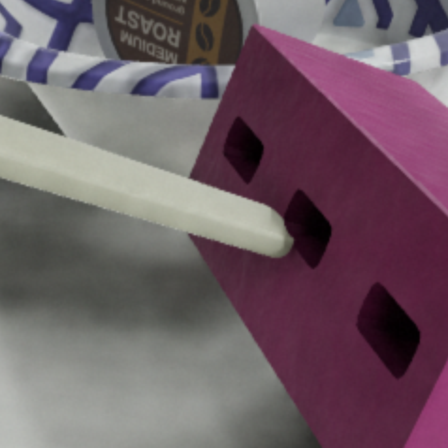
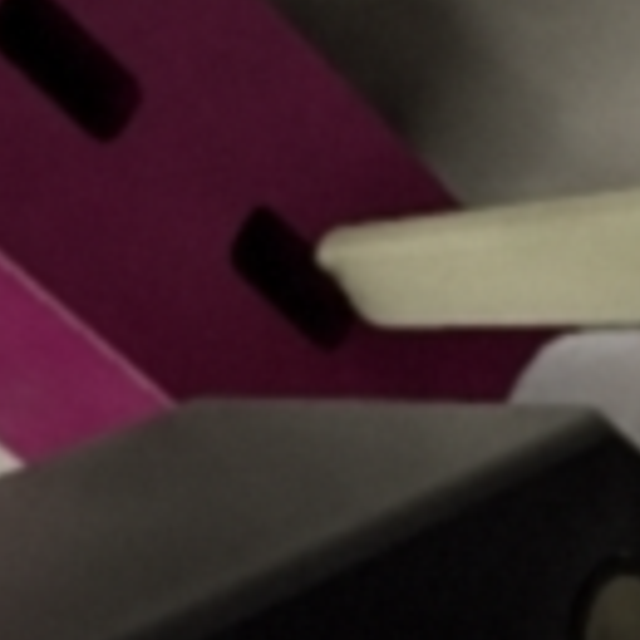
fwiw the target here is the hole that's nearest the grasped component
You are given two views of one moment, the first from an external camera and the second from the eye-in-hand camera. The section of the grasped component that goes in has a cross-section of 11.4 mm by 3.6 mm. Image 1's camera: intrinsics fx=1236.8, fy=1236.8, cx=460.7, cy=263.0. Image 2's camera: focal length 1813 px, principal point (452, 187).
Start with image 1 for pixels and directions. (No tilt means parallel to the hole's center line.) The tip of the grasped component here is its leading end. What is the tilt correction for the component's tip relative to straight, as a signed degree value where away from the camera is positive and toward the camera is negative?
+2°
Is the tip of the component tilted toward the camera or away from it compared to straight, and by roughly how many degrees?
Toward the camera, 2°
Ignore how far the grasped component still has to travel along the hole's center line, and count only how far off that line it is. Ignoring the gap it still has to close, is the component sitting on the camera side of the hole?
No
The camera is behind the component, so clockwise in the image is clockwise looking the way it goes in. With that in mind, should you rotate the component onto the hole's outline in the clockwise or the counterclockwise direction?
Rotate it in the counterclockwise direction.
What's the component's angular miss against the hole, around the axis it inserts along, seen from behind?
5 degrees clockwise
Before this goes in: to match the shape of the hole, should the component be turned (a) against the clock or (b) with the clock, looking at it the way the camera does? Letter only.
a
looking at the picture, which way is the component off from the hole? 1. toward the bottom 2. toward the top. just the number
1
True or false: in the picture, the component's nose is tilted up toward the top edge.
False
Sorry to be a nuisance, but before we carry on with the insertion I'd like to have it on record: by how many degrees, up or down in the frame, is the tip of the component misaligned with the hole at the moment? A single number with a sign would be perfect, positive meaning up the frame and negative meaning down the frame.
-3°
